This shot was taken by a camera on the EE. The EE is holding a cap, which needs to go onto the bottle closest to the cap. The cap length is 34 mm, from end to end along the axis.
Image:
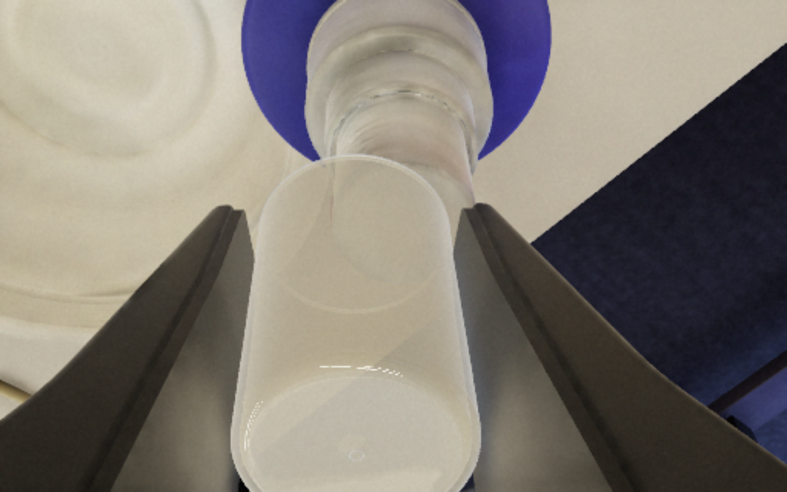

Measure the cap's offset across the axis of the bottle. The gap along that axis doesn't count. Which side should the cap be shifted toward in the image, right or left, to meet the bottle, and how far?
Right, 6 mm
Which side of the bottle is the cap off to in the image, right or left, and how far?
Left, 6 mm
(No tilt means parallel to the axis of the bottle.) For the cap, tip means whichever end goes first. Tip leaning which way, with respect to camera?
Away from the camera.
